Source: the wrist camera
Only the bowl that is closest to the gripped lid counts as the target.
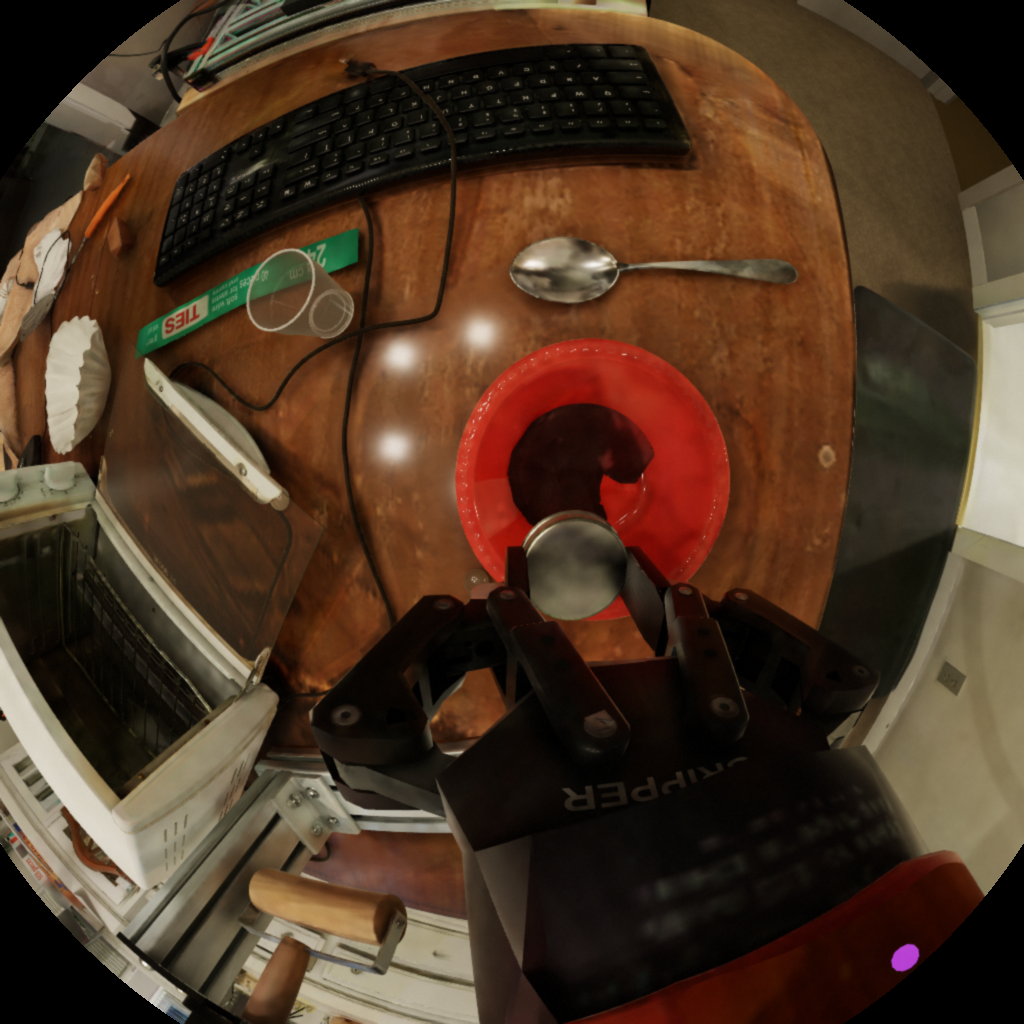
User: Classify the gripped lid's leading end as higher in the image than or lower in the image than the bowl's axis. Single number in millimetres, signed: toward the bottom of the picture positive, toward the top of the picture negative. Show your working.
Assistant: Leading end at (571, 563), bowl at (598, 484)
Gap along the axis ≈ 40.6 mm
Pushed straight in, it lands at (570, 539)
Its miss has a component of 55.5 px toward the bottom of the picture
Scale that way ≈ 1.97 px/mm
Offset = 55.5 / 1.97 = 28.2 mm
Final answer: 28.2
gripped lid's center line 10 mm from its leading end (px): (575, 571)
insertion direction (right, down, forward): [0.12, -0.18, 0.98]
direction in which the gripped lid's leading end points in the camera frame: [-0.03, -0.21, 0.98]
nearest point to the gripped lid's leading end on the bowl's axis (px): (606, 496)
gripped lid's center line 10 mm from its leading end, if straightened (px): (571, 570)
